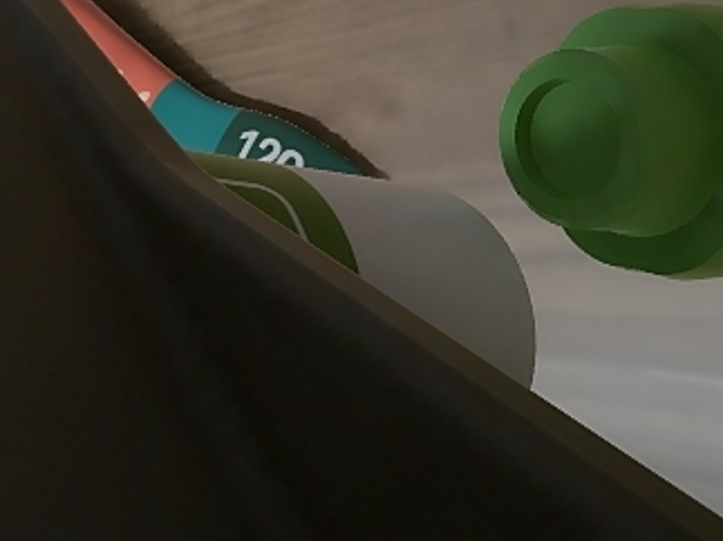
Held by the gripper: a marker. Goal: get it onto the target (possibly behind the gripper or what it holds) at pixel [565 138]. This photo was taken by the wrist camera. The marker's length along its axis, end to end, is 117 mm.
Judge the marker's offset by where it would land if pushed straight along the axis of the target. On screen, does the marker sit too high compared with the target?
No
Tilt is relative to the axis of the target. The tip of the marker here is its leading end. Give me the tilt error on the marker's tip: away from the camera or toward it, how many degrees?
Away from the camera, 4°
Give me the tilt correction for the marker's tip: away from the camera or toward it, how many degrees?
Toward the camera, 4°
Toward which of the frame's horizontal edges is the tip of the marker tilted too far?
Toward the bottom edge
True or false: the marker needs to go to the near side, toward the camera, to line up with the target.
True
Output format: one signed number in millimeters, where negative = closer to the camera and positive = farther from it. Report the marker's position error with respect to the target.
8.5
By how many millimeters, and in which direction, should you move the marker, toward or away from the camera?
8.5 mm toward the camera
